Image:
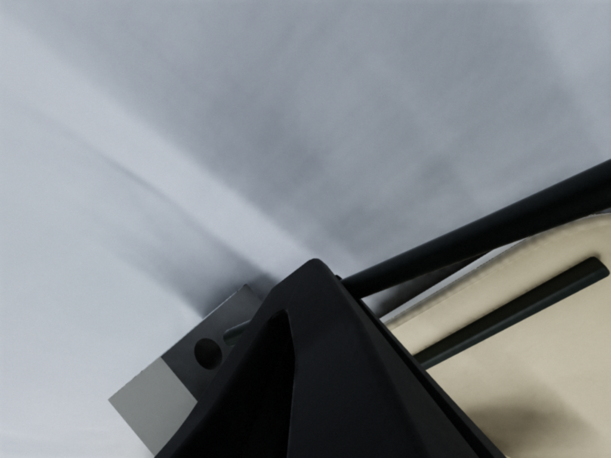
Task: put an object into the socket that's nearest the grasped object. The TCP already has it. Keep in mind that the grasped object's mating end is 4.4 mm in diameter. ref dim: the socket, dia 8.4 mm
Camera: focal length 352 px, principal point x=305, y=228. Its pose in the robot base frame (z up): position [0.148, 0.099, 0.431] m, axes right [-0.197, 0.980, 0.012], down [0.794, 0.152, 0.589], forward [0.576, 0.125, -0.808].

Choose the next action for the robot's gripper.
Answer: Swing the object's tail end 9 deg up in the image and 12 deg away from the camera, pivoting on its leading end. Move the object 3.6 mm towards the camera. Then slide it straight in.
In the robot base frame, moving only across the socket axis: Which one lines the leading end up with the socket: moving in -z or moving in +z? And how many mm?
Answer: +z, 3.0 mm
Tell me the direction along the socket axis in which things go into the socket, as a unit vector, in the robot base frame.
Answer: [0.84, -0.54, 0.00]
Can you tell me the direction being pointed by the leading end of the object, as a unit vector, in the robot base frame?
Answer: [0.81, -0.53, -0.25]
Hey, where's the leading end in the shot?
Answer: x=228, y=338
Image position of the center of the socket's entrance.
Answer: x=208, y=353
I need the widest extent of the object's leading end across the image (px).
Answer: 17 px
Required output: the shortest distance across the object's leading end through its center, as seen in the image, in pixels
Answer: 14 px
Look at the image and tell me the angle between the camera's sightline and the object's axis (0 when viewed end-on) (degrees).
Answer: 35 deg
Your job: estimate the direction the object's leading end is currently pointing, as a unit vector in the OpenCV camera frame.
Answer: [-0.68, 0.41, 0.60]
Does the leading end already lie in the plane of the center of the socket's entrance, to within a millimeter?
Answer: No
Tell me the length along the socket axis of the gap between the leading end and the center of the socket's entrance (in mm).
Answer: 4.9 mm
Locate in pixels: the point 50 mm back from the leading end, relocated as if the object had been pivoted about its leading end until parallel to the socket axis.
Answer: x=377, y=226
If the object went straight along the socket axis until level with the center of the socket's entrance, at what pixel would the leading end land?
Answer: x=217, y=346
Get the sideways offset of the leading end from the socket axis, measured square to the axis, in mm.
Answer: 3.6 mm
